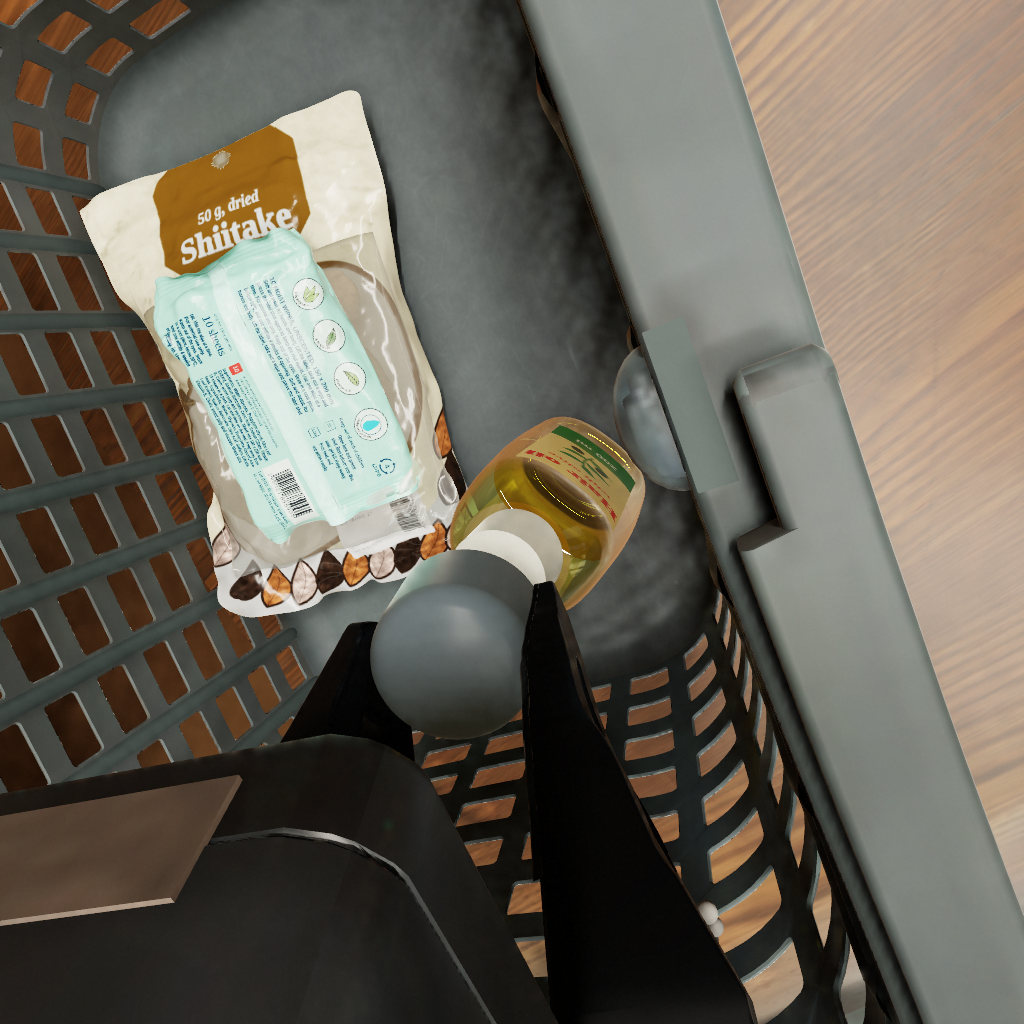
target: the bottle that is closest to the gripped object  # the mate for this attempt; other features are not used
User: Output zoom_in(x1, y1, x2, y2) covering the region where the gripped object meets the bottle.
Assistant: zoom_in(360, 460, 660, 760)
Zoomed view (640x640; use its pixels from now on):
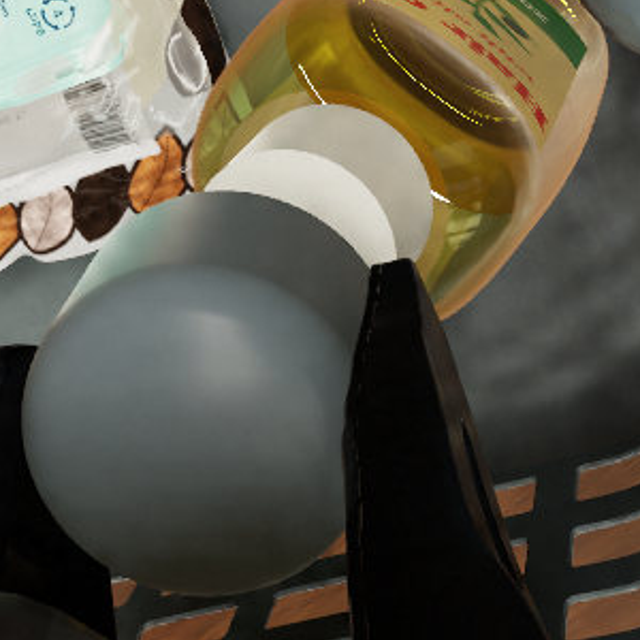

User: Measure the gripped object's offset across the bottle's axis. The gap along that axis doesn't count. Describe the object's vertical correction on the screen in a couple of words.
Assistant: Move it down

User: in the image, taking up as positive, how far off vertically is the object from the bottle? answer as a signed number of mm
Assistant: +3 mm

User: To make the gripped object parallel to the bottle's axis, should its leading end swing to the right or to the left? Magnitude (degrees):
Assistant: Right, 8.7 degrees

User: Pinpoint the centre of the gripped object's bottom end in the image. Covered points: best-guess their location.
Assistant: [232, 343]

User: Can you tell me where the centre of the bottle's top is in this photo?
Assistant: [287, 256]

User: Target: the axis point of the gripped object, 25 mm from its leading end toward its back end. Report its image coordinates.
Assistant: [185, 461]

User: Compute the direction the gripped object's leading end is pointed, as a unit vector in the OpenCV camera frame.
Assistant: [0.11, -0.27, 0.96]

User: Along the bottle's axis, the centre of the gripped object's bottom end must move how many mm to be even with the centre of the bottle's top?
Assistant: 33 mm

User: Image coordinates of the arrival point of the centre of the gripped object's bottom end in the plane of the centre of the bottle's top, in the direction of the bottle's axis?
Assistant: [315, 240]
